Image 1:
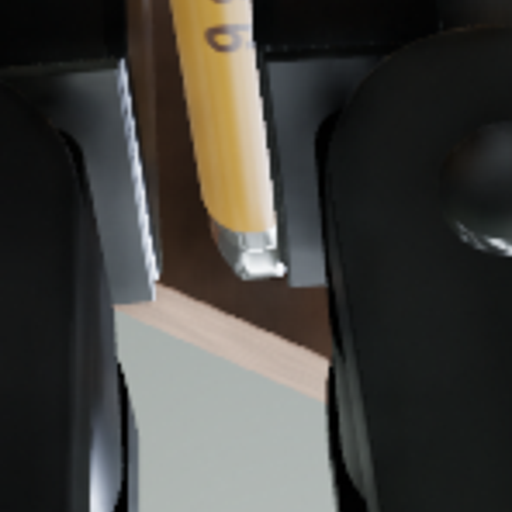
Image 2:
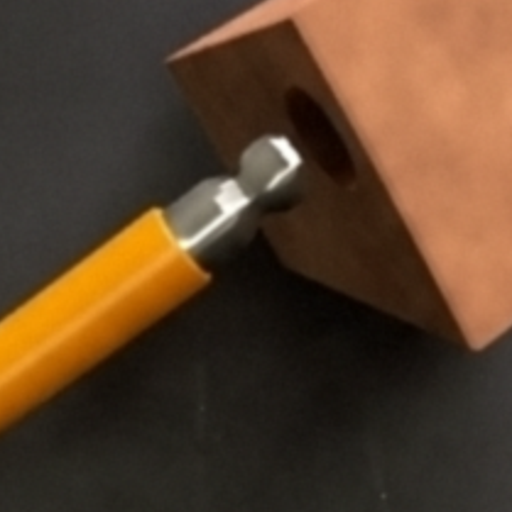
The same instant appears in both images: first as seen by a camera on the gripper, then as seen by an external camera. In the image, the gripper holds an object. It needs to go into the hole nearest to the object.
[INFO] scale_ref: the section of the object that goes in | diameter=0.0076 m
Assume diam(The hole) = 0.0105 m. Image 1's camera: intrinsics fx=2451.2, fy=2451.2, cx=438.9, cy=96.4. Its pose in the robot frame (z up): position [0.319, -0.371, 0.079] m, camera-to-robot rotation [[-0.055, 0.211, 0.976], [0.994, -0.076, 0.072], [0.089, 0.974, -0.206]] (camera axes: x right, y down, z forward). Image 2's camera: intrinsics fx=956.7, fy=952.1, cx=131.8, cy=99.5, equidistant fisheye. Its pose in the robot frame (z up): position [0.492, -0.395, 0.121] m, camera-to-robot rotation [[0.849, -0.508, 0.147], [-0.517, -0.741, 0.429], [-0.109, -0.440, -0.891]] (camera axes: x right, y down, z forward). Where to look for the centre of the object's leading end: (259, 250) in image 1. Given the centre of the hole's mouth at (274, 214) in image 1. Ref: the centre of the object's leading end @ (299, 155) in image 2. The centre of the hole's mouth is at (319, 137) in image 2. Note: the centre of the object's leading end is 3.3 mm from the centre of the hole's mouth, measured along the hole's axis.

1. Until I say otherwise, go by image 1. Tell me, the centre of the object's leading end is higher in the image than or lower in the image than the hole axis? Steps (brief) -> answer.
Leading end at (259, 250), hole at (274, 214)
Gap along the axis ≈ 3.3 mm
Pushed straight in, it lands at (260, 256)
Its miss has a component of 42.3 px toward the bottom of the picture
Scale that way ≈ 12.24 px/mm
Offset = 42.3 / 12.24 = 3.5 mm
Answer: lower
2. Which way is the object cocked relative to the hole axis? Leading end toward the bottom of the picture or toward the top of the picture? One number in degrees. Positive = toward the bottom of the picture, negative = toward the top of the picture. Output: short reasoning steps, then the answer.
Leading end at (259, 250)
30 mm back along its center line: (240, 75)
If it were straight, that would be at (252, 183)
The difference has a component of 111.3 px toward the top of the picture
At about 14.44 px/mm, that's 111.3 / 14.44 = 7.7 mm
Its back end leans asin(7.7 / 30) = 15° that way, so its leading end points toward the bottom of the picture
Answer: 15
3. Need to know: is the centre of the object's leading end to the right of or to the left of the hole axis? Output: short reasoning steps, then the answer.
Leading end at (259, 250), hole at (274, 214)
Gap along the axis ≈ 3.3 mm
Pushed straight in, it lands at (260, 256)
Its miss has a component of 14.0 px to the left
Scale that way ≈ 12.4 px/mm
Offset = 14.0 / 12.4 = 1.1 mm
Answer: left
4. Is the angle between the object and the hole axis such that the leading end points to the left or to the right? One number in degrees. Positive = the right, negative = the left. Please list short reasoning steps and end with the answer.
Leading end at (259, 250)
30 mm back along its center line: (240, 75)
If it were straight, that would be at (252, 183)
The difference has a component of 14.0 px to the left
At about 14.77 px/mm, that's 14.0 / 14.77 = 0.9 mm
Its back end leans asin(0.9 / 30) = 2° that way, so its leading end points to the right
Answer: 2
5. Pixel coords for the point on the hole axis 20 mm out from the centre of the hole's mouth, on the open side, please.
(271, 169)
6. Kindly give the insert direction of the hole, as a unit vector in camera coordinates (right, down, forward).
[-0.05, 0.21, 0.98]
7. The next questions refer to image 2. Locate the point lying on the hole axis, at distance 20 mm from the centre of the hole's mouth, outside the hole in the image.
(117, 264)
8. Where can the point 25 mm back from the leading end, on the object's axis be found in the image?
(56, 336)
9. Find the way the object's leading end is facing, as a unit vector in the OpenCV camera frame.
[0.79, -0.61, -0.09]
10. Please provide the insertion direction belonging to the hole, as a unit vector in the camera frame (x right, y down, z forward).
[0.85, -0.51, 0.15]
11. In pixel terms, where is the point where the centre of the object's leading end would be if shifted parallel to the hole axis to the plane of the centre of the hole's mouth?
(332, 134)
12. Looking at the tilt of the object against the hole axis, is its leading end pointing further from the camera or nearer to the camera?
nearer
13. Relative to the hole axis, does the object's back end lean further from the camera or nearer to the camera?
further
